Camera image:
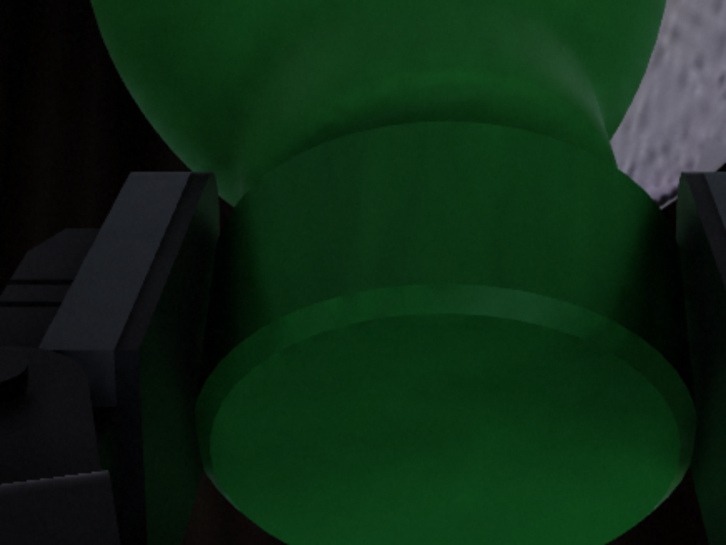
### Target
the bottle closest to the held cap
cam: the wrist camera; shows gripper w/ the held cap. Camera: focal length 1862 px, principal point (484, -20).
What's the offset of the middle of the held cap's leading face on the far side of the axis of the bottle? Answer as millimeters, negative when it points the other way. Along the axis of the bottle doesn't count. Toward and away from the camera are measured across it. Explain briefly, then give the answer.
Leading end at (447, 280), bottle at (438, 239)
Gap along the axis ≈ 5.1 mm
Pushed straight on, it lands at (440, 242)
Its miss has a component of 2.6 px further from the camera
Scale that way ≈ 8.59 px/mm
Offset = 2.6 / 8.59 = 0.3 mm
Answer: 0.3
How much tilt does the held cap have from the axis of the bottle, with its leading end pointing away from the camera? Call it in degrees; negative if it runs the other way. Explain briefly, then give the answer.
Leading end at (447, 280)
10 mm back along its center line: (446, 378)
If it were straight, that would be at (463, 363)
The difference has a component of 12.8 px further from the camera
At about 8.79 px/mm, that's 12.8 / 8.79 = 1.5 mm
Its back end leans asin(1.5 / 10) = 9° that way, so its leading end points nearer to the camera
Answer: -9
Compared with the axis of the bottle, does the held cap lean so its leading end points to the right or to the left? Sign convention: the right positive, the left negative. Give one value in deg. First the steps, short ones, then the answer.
Leading end at (447, 280)
10 mm back along its center line: (446, 378)
If it were straight, that would be at (463, 363)
The difference has a component of 19.4 px to the left
At about 12.27 px/mm, that's 19.4 / 12.27 = 1.6 mm
Its back end leans asin(1.6 / 10) = 9° that way, so its leading end points to the right
Answer: 9
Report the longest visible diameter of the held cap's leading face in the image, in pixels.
466 px
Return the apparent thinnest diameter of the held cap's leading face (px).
293 px
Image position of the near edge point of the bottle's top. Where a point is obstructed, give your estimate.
(410, 90)
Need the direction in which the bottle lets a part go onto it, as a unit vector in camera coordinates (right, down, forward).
[-0.14, -0.54, 0.83]
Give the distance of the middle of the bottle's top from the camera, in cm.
16.5 cm
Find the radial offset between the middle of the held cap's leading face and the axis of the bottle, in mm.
0.3 mm
